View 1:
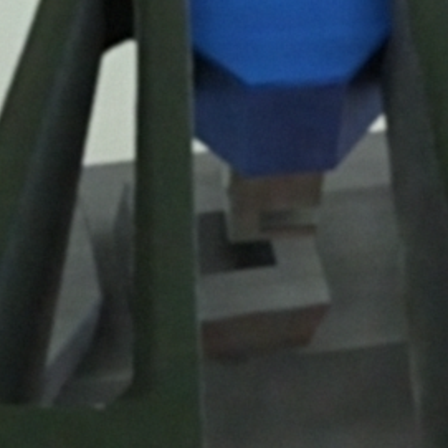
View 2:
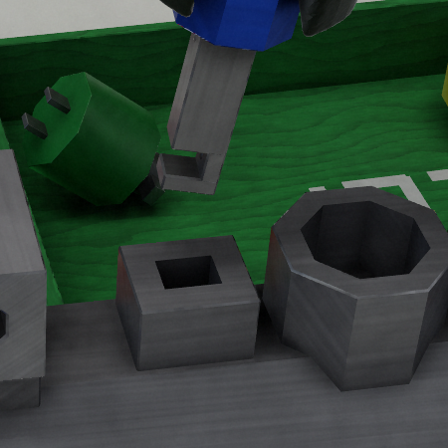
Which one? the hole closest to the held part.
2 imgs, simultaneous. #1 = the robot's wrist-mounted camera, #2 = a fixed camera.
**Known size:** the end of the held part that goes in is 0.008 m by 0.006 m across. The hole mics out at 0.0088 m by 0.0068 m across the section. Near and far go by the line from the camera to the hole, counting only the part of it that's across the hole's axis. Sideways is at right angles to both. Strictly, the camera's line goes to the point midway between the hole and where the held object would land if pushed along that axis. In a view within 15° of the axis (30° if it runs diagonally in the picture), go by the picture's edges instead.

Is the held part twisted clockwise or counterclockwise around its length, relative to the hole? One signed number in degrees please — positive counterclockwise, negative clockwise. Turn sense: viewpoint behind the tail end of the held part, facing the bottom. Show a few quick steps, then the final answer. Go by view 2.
Across its bottom, its midline runs from [157, 178] to [211, 184]
Matched to the hole, that would run from [158, 180] to [211, 183]
So it's rolled about 7° clockwise
=> -7
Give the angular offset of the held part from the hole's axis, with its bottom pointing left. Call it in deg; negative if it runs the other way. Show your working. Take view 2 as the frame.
Bottom at [184, 181]
20 mm back along its center line: [218, 61]
If it were straight, that would be at [194, 62]
The difference has a component of 23.4 px right
At about 7.33 px/mm, that's 23.4 / 7.33 = 3.2 mm
Its tail end leans asin(3.2 / 20) = 9° that way, so its bottom points left
=> 9
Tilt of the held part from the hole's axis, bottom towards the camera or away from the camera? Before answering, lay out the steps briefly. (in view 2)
Bottom at [184, 181]
20 mm back along its center line: [218, 61]
If it were straight, that would be at [194, 62]
The difference has a component of 5.1 px away from the camera
At about 3.9 px/mm, that's 5.1 / 3.9 = 1.3 mm
Its tail end leans asin(1.3 / 20) = 4° that way, so its bottom points towards the camera
=> Towards
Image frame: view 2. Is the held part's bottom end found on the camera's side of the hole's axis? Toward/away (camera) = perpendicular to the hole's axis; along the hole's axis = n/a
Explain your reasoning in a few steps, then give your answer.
View 2: bottom at [184, 181], hole at [188, 272]
View 1: bottom at [269, 209], hole at [227, 240]
Let g be the gap along the axis, d the offset away from view 2's camera, and s the offset to the right in view 2
s ≈ -1.6 mm
In view 2 it looks 13.0 mm out along the axis: 0.78 g + 0.63 d = 13.0
In view 1 it looks 4.1 mm out along the axis: 0.44 g - 0.86 d - 0.26 s = 4.1
Solving: g = 14.2 mm, d = 3.0 mm
=> No
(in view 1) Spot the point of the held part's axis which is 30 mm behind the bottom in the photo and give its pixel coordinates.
[278, 60]
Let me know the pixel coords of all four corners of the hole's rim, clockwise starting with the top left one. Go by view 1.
[177, 215], [262, 204], [278, 266], [192, 277]
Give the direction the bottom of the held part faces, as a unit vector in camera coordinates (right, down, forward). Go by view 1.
[0.10, 0.47, 0.88]
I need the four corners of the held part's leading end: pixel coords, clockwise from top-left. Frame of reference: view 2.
[155, 166], [208, 173], [214, 196], [160, 190]
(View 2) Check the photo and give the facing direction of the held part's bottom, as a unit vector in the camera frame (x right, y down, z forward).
[-0.18, 0.78, 0.60]
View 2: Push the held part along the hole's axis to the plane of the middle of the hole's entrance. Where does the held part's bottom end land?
[178, 258]
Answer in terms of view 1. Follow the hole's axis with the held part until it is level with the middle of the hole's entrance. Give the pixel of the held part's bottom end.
[242, 270]
